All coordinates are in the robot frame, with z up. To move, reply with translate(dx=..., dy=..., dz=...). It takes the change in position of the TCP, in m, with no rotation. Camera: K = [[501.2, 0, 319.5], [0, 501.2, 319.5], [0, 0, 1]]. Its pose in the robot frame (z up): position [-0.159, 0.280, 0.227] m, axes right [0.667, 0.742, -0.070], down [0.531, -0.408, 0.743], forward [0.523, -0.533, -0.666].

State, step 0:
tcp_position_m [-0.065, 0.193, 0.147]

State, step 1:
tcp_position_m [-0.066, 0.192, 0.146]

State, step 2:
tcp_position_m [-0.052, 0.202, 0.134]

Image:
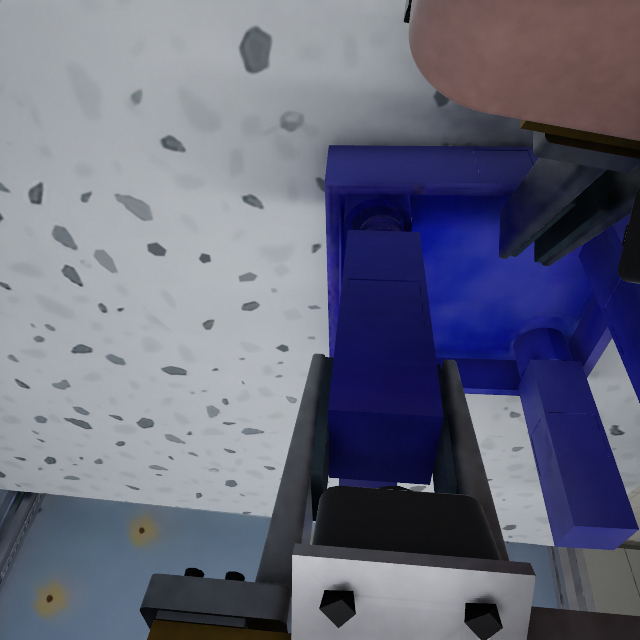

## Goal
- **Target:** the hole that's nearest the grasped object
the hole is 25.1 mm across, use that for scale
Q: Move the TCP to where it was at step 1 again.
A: translate(dx=-0.014, dy=-0.010, dz=0.012)
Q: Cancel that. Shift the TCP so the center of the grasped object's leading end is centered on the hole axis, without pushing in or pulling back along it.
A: translate(dx=-0.001, dy=-0.001, dz=0.000)
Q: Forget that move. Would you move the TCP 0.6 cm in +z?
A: translate(dx=0.000, dy=0.000, dz=0.006)
